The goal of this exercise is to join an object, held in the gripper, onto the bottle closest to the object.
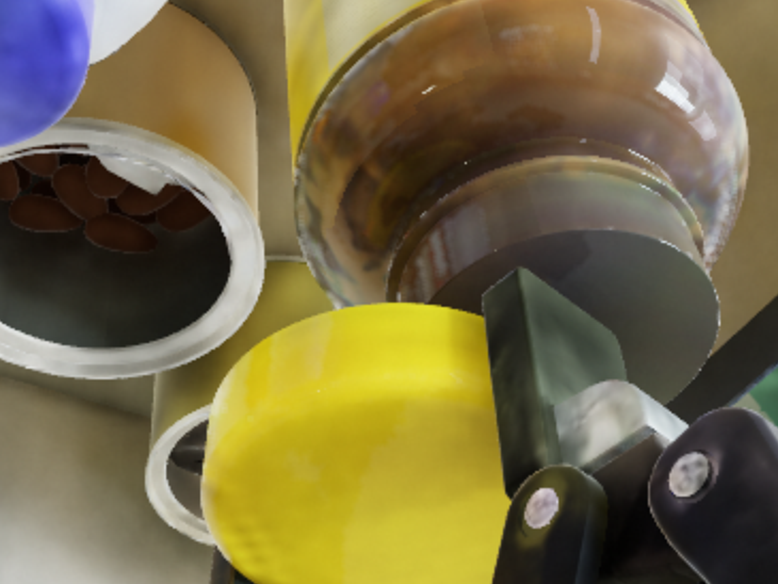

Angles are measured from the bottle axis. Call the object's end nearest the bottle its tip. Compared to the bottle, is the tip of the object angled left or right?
Right.
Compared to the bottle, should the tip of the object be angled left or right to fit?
Left.
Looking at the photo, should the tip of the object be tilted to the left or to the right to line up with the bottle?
To the left.
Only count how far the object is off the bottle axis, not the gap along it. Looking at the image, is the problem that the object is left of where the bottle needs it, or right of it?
It's left of it.
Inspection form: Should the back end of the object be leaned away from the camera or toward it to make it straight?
The back end should be leaned 3° away from the camera.
